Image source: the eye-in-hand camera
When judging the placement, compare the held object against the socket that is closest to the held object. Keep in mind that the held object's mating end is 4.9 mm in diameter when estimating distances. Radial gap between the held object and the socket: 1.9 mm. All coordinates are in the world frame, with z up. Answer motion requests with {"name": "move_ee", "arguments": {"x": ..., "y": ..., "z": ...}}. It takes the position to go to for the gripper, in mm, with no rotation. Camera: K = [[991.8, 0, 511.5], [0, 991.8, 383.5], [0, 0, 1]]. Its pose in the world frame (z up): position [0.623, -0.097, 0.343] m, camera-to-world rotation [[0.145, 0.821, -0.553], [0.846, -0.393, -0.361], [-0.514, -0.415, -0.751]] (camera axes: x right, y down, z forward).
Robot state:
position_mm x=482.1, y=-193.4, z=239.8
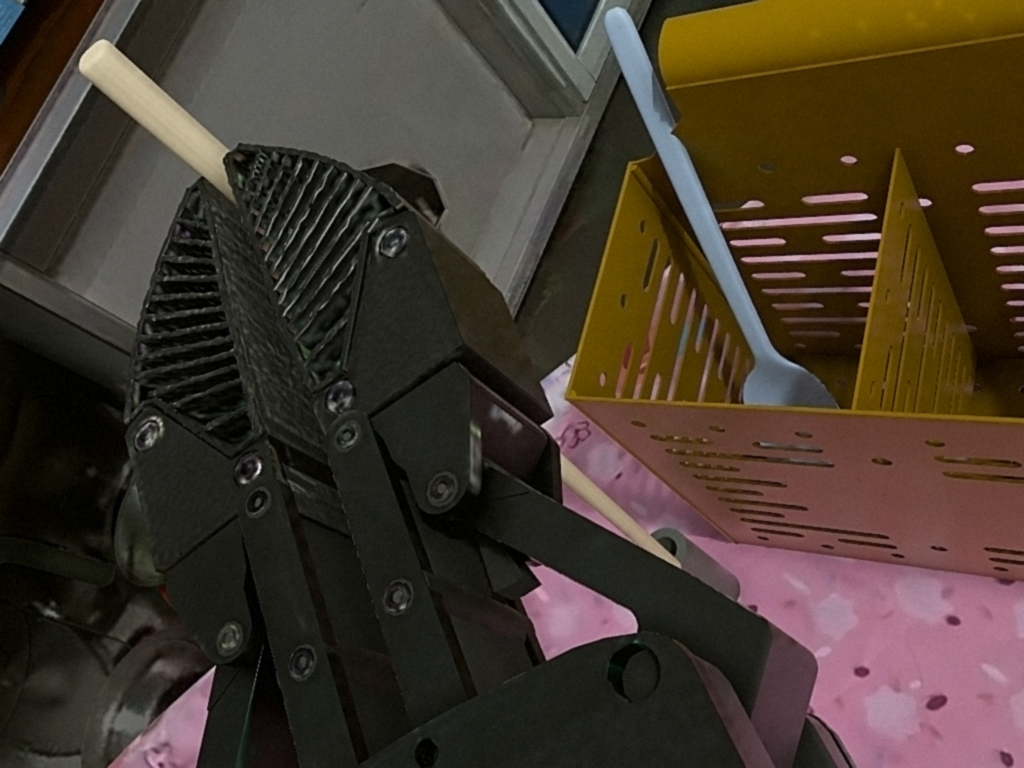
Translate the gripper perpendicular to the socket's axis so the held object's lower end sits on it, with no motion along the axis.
{"name": "move_ee", "arguments": {"x": 474.5, "y": -195.8, "z": 239.8}}
